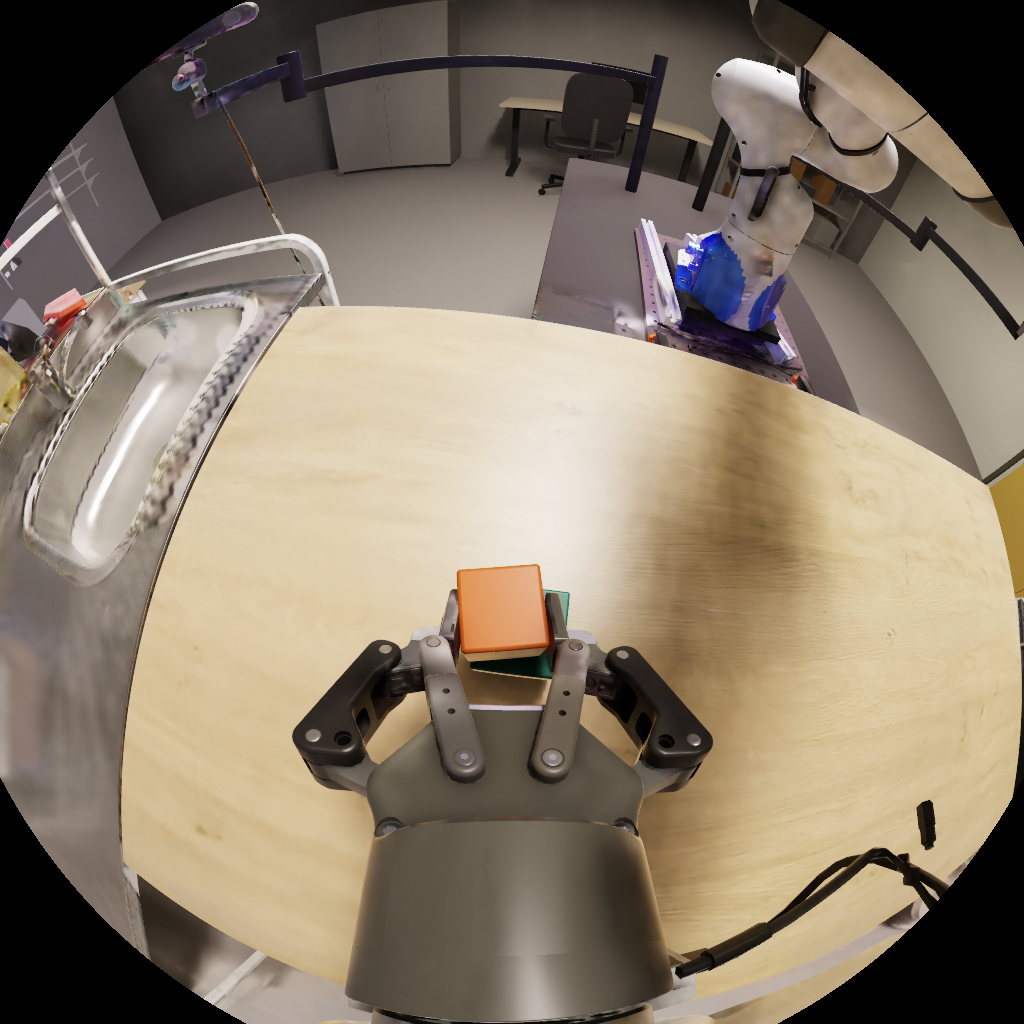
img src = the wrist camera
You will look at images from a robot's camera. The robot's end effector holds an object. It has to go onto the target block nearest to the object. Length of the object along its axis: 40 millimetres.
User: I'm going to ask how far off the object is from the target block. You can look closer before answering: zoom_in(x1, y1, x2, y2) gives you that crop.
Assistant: zoom_in(380, 510, 630, 760)
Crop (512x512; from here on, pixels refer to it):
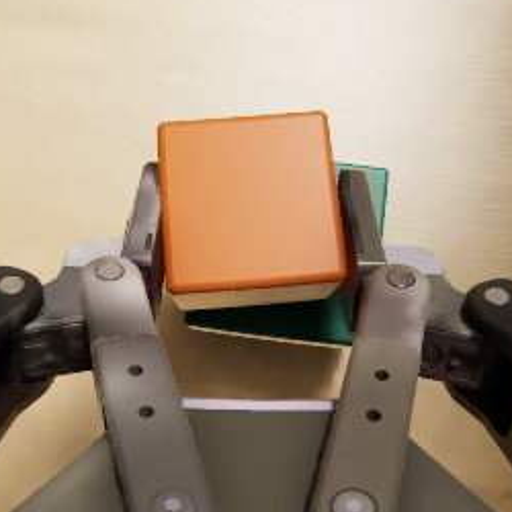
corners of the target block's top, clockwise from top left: x=210, y=143, x=390, y=167, x=372, y=349, x=182, y=325
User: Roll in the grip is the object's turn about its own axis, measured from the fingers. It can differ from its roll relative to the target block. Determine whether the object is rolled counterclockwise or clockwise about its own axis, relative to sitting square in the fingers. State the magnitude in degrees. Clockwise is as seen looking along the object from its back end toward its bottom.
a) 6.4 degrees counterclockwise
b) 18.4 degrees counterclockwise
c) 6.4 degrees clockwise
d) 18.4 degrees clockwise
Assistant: a
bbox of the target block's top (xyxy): [182, 143, 390, 349]
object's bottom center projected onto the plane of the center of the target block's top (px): x=247, y=235
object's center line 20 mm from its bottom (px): x=249, y=217
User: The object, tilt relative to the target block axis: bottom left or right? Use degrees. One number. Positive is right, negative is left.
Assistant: 0.4
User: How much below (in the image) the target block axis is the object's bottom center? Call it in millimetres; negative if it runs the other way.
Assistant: -2.8
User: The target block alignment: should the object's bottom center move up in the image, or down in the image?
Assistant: down
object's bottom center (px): x=247, y=233
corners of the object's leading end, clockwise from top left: x=169, y=168, x=312, y=157, x=329, y=298, x=178, y=311
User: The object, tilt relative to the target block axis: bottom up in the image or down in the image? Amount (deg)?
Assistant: 2.7 degrees down
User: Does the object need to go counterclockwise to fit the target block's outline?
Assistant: No
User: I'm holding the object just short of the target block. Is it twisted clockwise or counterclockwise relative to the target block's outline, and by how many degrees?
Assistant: Counterclockwise, 12.7 degrees.
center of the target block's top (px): x=289, y=246
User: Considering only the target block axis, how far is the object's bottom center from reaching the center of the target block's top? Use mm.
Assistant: Hard to tell from nearly end-on: probably 0 to 10 mm. A side view would settle it.
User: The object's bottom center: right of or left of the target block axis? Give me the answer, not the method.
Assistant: left
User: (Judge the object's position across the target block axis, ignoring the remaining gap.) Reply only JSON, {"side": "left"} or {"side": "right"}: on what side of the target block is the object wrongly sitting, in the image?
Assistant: {"side": "left"}
